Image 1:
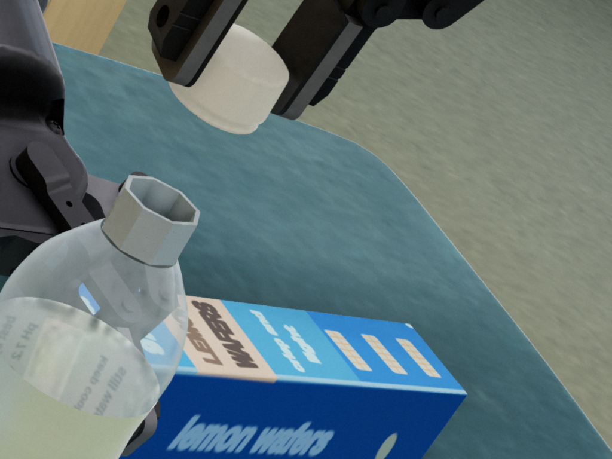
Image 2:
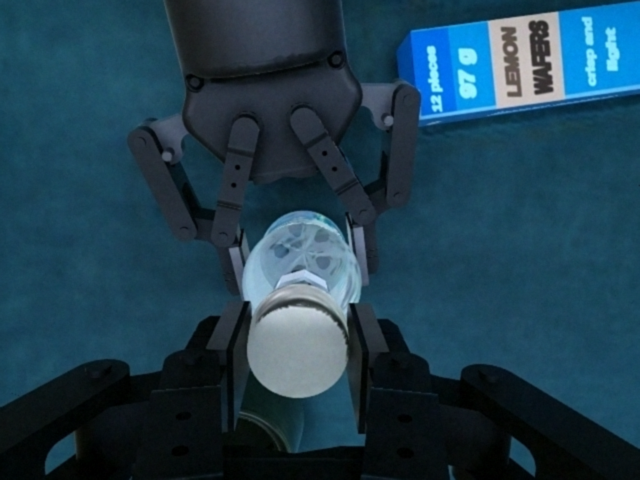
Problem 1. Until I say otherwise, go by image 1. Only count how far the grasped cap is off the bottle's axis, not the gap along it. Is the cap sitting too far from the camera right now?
Yes
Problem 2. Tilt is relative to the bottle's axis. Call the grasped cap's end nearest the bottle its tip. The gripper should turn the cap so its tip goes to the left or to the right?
So the tip goes to the right.
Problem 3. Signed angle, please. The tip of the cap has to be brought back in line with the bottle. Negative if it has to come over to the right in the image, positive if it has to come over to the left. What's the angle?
-4°
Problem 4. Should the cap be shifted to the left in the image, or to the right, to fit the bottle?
It should be shifted to the right.
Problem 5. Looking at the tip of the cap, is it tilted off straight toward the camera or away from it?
Away
